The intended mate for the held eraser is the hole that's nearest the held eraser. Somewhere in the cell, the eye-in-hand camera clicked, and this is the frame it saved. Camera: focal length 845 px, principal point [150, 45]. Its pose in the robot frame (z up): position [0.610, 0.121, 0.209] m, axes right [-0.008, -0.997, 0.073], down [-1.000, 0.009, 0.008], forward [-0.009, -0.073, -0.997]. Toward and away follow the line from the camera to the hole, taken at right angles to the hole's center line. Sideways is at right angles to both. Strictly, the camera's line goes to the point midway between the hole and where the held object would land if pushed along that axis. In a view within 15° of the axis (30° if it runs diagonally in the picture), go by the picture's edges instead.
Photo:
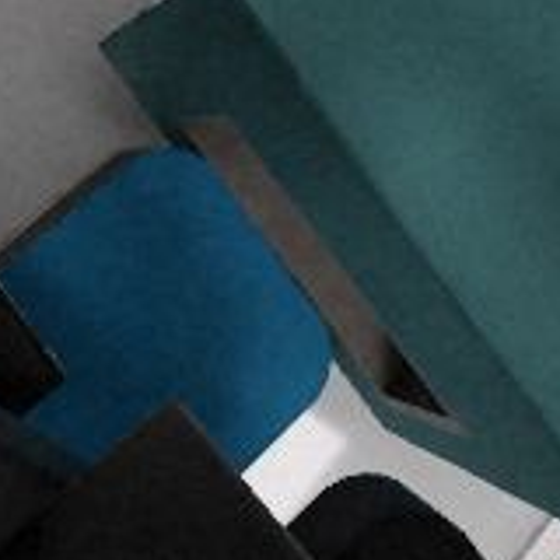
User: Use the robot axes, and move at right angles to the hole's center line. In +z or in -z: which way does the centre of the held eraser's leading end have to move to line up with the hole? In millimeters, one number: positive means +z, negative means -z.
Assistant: 16.5

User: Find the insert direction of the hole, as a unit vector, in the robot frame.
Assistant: [0.57, -0.78, -0.26]

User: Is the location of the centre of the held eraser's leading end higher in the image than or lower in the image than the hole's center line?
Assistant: Higher

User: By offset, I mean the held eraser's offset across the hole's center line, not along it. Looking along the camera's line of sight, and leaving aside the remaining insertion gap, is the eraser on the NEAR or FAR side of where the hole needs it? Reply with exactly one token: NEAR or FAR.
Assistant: FAR

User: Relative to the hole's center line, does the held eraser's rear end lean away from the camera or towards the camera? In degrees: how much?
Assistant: Towards, 1°

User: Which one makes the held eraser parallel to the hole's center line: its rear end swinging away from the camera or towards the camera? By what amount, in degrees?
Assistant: Away, 1°

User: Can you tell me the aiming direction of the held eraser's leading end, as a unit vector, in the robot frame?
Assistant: [0.55, -0.79, -0.28]

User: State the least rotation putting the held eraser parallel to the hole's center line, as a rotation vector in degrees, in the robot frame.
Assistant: [-1, -1, 1]
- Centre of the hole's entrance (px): [313, 270]
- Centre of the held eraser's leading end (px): [250, 237]
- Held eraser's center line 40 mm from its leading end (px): [65, 401]
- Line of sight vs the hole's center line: 73°
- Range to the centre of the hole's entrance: 13.5 cm
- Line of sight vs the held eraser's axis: 73°
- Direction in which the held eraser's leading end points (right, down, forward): [0.76, -0.56, 0.33]

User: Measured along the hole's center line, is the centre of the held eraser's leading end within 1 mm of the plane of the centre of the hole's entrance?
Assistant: Yes
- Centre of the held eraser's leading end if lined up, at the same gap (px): [313, 270]
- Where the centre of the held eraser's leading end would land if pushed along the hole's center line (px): [250, 238]
